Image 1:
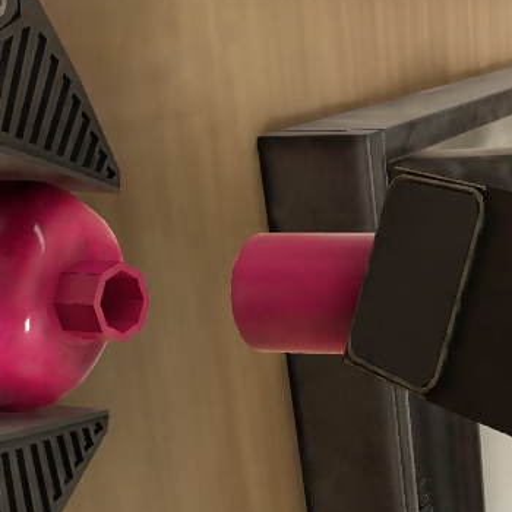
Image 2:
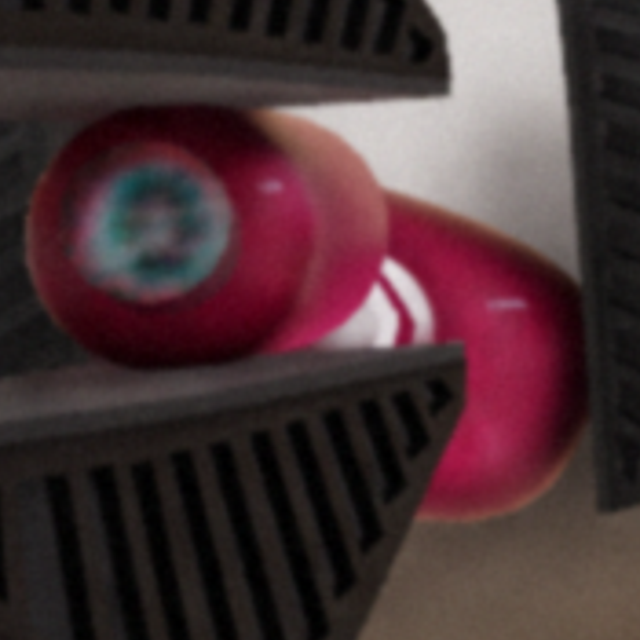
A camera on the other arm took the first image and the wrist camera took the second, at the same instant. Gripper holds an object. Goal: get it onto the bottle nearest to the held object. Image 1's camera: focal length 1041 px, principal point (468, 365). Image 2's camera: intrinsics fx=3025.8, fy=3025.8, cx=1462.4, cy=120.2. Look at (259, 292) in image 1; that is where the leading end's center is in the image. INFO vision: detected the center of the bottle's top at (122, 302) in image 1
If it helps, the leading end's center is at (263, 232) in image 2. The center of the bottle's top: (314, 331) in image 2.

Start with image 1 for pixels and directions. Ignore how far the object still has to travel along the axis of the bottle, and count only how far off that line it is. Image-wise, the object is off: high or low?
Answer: High
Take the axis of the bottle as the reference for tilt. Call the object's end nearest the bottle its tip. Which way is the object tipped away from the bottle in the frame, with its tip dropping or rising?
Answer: dropping
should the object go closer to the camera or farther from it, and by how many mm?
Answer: farther from the camera, 6.1 mm
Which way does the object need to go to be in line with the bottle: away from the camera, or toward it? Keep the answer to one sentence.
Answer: It needs to go away from the camera.
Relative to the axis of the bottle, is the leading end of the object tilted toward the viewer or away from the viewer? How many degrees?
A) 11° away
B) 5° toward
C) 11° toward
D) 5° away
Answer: B
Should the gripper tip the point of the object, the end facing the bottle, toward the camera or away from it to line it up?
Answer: Away from it
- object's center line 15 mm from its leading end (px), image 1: (349, 294)
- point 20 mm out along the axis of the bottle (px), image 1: (221, 307)
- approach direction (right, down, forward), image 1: [-0.92, -0.07, 0.38]
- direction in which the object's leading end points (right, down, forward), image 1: [-0.95, -0.03, 0.30]
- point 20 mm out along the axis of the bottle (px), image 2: (262, 322)
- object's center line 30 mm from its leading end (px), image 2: (180, 236)
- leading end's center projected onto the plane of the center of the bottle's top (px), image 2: (343, 257)
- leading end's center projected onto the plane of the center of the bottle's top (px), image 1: (97, 284)
